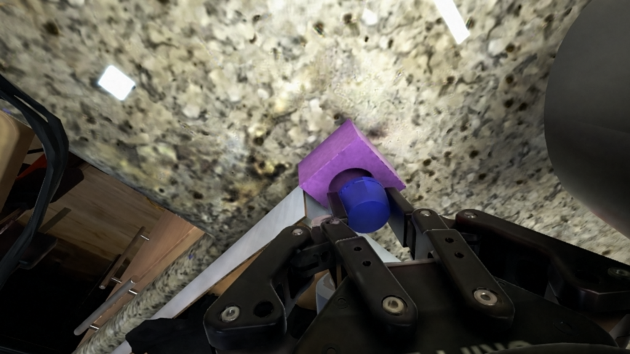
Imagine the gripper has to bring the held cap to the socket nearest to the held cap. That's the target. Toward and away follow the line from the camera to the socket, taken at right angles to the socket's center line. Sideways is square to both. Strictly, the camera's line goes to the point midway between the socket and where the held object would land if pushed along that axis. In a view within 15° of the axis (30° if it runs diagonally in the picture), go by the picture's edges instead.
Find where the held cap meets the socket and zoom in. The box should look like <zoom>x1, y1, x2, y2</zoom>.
<zoom>290, 120, 410, 240</zoom>
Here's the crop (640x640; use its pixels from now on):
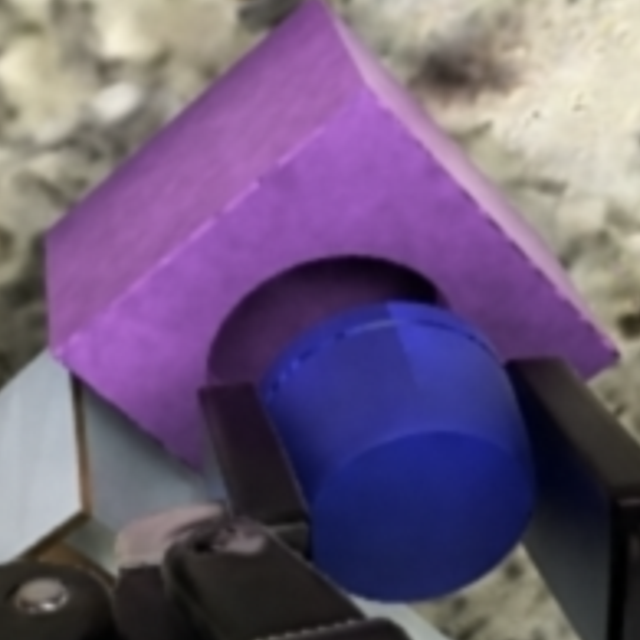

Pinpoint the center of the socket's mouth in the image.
(334, 366)

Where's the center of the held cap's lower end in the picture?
(375, 405)

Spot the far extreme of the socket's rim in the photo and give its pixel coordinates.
(368, 460)

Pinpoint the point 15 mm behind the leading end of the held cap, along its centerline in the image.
(405, 483)

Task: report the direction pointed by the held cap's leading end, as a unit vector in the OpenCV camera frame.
[-0.08, -0.53, 0.84]

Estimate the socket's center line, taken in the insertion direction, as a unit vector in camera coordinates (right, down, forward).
[-0.07, -0.52, 0.85]

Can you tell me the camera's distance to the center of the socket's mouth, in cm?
17.8 cm

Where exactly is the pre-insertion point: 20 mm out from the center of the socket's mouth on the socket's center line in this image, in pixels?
(368, 464)

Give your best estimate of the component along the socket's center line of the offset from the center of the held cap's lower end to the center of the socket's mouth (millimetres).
6

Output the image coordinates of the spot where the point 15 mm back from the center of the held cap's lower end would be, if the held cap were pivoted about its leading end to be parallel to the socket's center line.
(404, 482)

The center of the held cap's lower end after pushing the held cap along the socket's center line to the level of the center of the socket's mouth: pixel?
(364, 375)

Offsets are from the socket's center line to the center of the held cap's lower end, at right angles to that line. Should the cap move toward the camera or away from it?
toward

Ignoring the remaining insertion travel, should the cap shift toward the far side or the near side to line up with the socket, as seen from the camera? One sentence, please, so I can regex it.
It should shift toward the near side.

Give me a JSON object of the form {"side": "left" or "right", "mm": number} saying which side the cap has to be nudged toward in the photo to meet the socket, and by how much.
{"side": "left", "mm": 3}

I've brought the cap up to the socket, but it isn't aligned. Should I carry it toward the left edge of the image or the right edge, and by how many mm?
The left edge, 3 mm
